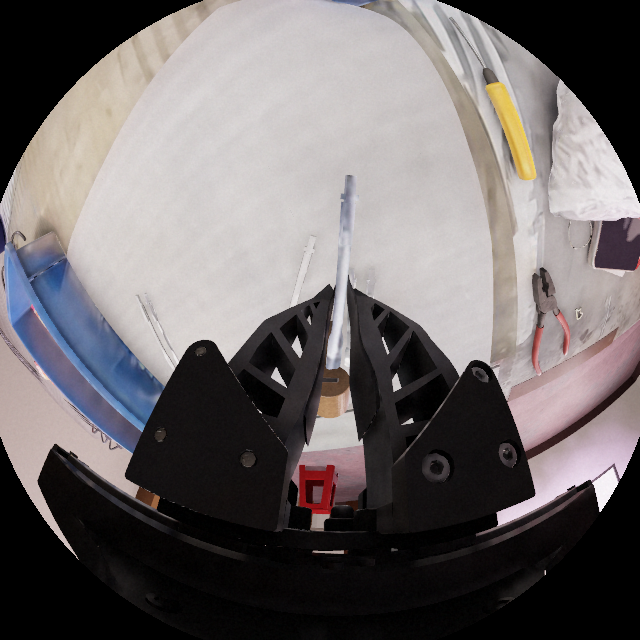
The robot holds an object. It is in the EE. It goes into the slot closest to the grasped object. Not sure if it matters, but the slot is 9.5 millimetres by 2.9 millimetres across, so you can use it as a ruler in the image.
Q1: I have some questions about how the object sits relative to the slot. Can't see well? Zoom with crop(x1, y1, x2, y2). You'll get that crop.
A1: crop(280, 320, 380, 420)
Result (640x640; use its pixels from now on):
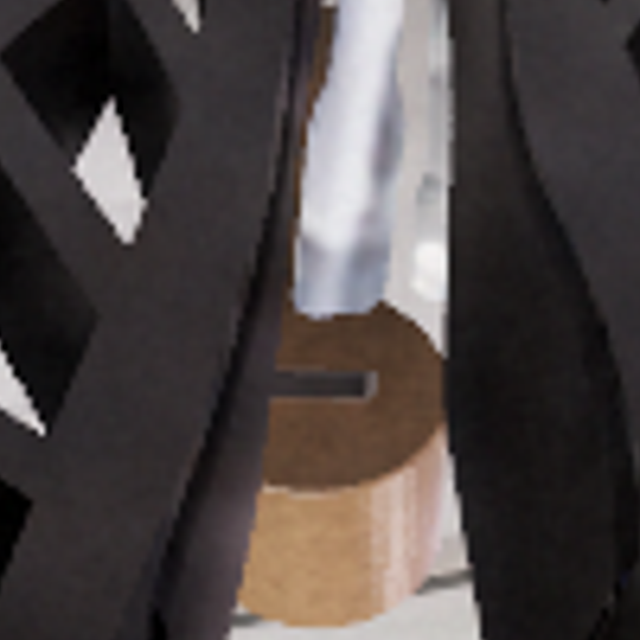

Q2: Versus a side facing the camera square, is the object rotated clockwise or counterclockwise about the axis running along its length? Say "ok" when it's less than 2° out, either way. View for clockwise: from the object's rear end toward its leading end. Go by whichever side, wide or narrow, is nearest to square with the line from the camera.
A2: counterclockwise

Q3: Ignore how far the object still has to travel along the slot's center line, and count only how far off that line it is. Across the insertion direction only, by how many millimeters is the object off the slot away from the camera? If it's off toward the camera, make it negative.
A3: -3.1 mm

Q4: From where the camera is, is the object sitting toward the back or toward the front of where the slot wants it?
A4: front

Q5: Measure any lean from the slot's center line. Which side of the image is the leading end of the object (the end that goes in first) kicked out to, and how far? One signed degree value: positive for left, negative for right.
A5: 6°

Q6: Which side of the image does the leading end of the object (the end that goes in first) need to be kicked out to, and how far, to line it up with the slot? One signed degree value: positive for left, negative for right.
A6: -6°

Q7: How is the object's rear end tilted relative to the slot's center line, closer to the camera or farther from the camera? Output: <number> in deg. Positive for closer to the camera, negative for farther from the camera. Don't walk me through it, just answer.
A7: -6

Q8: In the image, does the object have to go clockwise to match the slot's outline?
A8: Yes.

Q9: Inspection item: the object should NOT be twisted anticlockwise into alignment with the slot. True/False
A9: True

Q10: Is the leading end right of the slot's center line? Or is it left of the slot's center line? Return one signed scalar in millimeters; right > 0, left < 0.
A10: 2.1
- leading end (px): (338, 311)
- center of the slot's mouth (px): (315, 384)
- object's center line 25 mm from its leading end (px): (365, 57)
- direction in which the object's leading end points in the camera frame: [-0.05, 0.87, 0.49]
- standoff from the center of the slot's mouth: 13.1 mm
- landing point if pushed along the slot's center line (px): (339, 409)
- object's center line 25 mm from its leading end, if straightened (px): (333, 78)
